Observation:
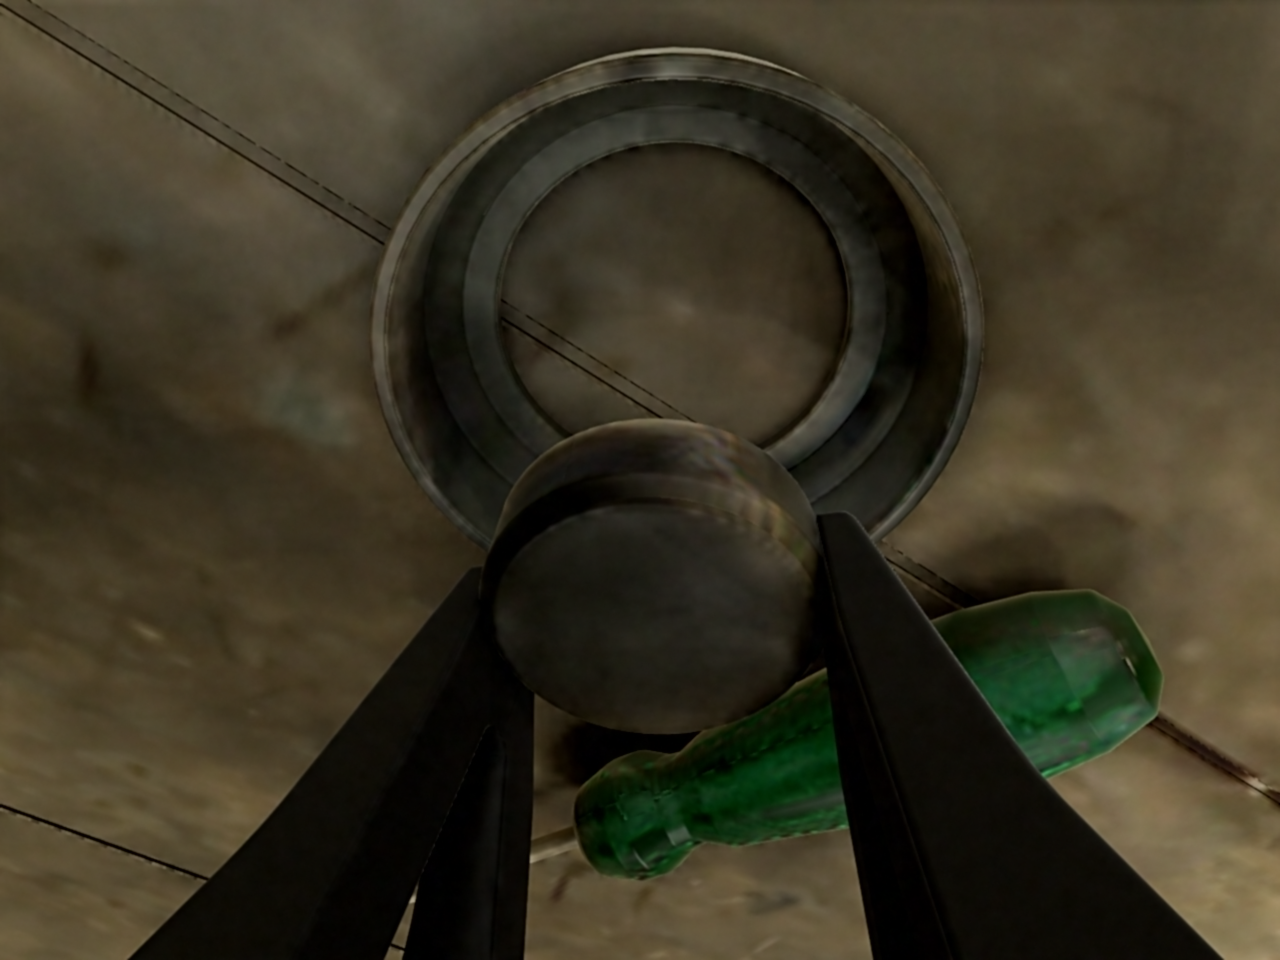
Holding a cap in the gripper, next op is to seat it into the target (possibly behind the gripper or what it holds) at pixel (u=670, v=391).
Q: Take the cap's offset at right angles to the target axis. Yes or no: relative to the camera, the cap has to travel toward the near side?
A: Yes

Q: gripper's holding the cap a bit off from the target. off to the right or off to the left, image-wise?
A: to the left

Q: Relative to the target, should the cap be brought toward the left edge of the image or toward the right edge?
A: It should be brought toward the right edge.

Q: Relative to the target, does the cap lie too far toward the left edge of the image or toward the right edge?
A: It lies too far toward the left edge.
